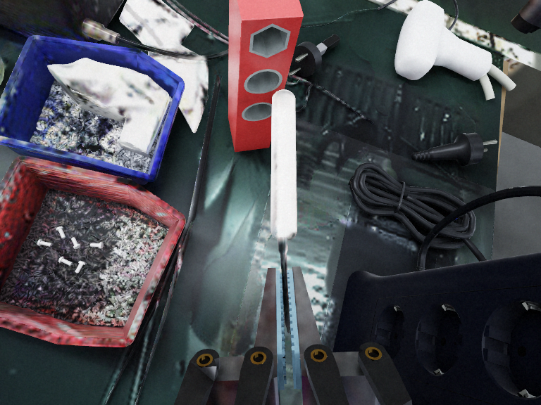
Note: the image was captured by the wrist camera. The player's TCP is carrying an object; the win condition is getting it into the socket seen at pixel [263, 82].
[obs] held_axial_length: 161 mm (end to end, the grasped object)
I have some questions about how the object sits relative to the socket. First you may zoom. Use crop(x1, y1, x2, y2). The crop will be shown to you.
crop(210, 60, 350, 200)
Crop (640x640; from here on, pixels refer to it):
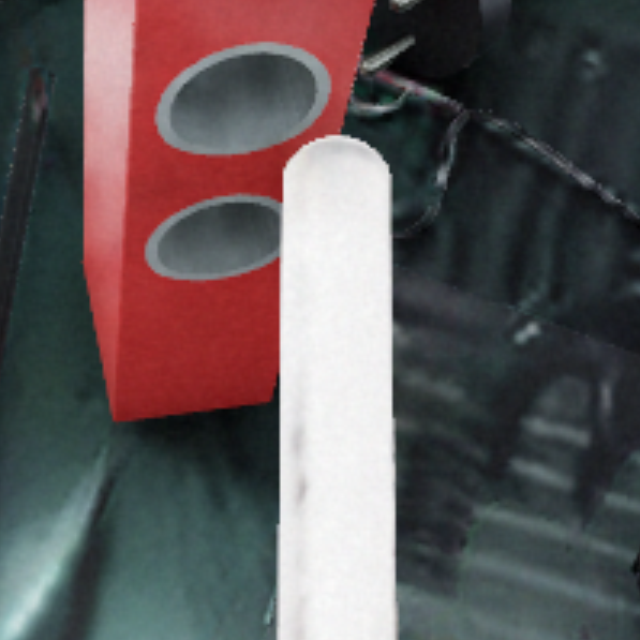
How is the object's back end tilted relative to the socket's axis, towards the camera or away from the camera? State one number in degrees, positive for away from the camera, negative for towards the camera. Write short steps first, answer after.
If it were straight, the object would be seen about 57° from end-on
It's seen about 52° from end-on
Its back end leans 57 - 52 = 5° towards the camera, so its leading end points away from the camera
So: -5
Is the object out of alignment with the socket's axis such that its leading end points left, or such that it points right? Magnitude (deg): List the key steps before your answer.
Leading end at [335, 161]
50 mm back along its center line: [338, 443]
If it were straight, that would be at [405, 447]
The difference has a component of 64.7 px left
At about 6.76 px/mm, that's 64.7 / 6.76 = 9.6 mm
Its back end leans asin(9.6 / 50) = 11° that way, so its leading end points right
So: 11° right
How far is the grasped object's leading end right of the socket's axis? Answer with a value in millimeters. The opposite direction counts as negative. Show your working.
Leading end at [335, 161], socket at [242, 103]
Gap along the axis ≈ 3.4 mm
Pushed straight in, it lands at [330, 143]
Its miss has a component of 76.4 px right
Scale that way ≈ 6.5 px/mm
Offset = 76.4 / 6.5 = 11.8 mm
So: 11.8
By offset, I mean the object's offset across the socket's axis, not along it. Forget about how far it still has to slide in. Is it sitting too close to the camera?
No
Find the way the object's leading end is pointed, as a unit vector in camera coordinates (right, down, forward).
[0.00, -0.94, 0.34]
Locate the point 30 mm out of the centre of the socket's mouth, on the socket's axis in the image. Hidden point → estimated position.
[283, 278]
